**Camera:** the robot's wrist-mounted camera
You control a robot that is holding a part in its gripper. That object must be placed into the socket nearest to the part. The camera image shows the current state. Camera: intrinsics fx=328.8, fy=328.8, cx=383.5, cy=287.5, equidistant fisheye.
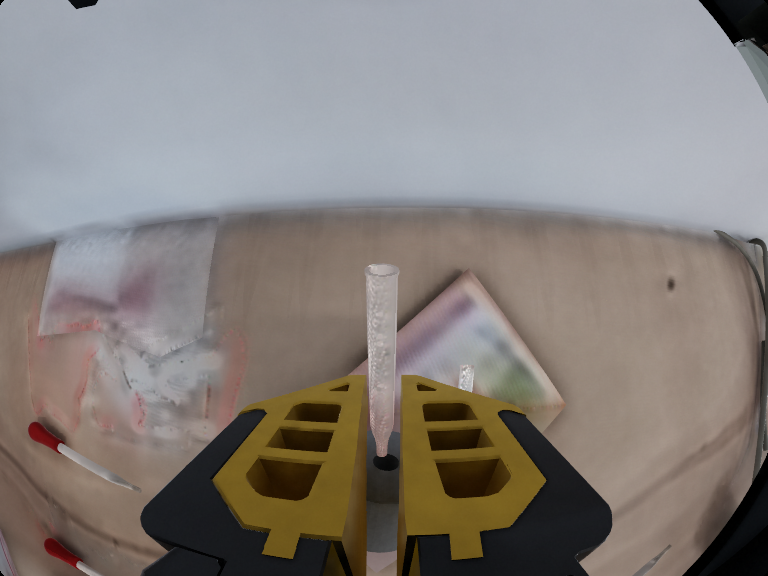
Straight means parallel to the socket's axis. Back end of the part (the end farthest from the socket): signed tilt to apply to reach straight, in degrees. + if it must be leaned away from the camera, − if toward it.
14°
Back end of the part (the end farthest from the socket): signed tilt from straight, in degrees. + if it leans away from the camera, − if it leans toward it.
-14°
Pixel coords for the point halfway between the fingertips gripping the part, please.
(384, 385)
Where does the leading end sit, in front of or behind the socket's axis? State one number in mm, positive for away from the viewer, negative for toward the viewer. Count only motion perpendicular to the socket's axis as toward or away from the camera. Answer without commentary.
+1
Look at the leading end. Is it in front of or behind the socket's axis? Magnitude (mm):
Behind, 1 mm
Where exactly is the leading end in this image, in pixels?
(381, 452)
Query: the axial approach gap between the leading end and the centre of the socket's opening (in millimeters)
2 mm
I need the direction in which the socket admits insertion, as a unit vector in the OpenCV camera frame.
[-0.12, 0.97, 0.21]
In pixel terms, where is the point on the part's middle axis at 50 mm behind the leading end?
(382, 319)
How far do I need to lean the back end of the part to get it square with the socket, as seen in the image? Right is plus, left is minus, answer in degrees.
5°
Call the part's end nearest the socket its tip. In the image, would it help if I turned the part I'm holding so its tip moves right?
No
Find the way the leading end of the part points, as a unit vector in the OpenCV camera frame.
[0.00, 0.90, 0.43]
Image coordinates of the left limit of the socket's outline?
(372, 459)
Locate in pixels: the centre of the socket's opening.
(386, 462)
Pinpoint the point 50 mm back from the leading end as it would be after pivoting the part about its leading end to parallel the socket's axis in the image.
(404, 302)
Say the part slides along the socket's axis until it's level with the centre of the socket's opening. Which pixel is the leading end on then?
(381, 458)
